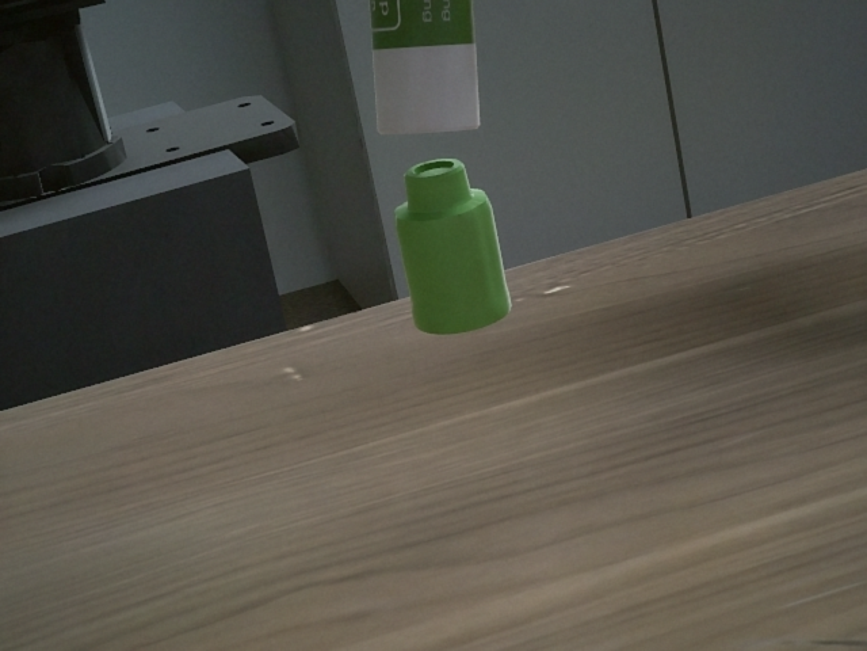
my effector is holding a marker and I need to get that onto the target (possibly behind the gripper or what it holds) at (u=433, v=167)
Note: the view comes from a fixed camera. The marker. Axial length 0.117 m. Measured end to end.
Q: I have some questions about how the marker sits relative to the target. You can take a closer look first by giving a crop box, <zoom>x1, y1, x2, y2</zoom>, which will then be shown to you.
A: <zoom>270, 20, 540, 290</zoom>
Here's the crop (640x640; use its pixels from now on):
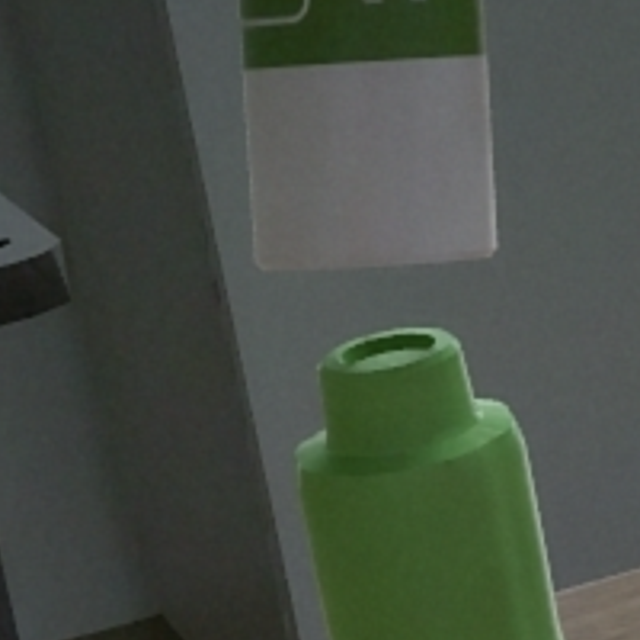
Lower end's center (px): [376, 263]
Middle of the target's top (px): [386, 349]
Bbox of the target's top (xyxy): [314, 325, 459, 374]
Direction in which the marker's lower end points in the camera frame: [0.06, 0.99, 0.11]
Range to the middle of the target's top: 39.6 cm
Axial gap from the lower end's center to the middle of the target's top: 7.9 mm
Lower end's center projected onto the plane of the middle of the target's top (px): [397, 368]
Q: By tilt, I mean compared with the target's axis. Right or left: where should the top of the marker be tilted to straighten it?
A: left
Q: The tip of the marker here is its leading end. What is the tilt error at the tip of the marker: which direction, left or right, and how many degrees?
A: Left, 8°
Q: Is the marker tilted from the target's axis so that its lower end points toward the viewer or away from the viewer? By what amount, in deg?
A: Toward, 14°
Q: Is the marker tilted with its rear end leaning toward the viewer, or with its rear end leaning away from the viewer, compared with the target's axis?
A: Away
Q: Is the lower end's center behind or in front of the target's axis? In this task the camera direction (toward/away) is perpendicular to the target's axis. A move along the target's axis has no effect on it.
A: In front
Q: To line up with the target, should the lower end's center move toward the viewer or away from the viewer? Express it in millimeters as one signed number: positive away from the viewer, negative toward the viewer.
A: +5.3
